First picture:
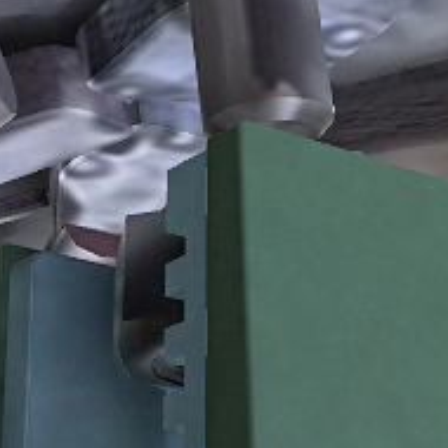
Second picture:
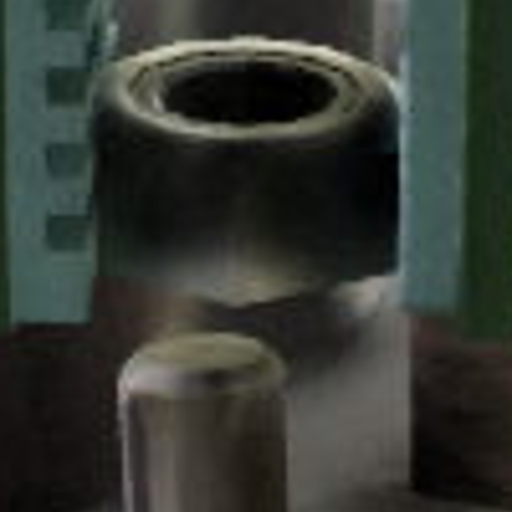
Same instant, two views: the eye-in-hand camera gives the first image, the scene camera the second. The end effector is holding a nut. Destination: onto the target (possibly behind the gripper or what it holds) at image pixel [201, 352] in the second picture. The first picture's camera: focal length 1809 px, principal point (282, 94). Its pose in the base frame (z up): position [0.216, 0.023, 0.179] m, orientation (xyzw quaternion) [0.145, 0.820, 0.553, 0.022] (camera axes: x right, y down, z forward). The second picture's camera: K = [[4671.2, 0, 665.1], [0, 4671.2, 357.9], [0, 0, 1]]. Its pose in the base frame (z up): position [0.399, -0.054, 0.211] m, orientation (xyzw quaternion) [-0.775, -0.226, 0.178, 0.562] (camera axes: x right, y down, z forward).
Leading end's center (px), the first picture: (245, 246)
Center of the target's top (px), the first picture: (269, 139)
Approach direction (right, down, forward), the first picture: [-0.12, -0.91, 0.39]
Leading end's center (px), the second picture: (244, 235)
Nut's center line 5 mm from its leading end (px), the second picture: (244, 149)
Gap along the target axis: 6.9 mm
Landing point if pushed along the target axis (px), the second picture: (250, 356)
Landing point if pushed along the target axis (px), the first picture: (233, 151)
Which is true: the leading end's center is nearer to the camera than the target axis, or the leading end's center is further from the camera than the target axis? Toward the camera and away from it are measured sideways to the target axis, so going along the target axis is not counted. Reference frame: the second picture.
Nearer
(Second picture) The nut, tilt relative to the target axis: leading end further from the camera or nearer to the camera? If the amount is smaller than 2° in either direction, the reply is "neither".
Further
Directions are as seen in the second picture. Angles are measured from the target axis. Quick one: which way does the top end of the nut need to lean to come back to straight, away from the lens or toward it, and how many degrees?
Away from the lens, 7°
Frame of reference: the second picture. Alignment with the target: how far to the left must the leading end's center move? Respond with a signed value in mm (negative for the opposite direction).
+2.7
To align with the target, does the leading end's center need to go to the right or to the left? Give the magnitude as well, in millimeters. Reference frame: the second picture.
2.7 mm left
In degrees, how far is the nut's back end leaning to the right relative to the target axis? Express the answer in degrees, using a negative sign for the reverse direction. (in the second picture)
+3
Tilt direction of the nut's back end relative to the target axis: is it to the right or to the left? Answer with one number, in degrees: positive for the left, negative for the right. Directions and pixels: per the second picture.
-3
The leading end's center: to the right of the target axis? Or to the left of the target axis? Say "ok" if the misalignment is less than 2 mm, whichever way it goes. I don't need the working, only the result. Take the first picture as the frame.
Left
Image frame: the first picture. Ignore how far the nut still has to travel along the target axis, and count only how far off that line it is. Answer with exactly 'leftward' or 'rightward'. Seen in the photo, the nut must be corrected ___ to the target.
rightward
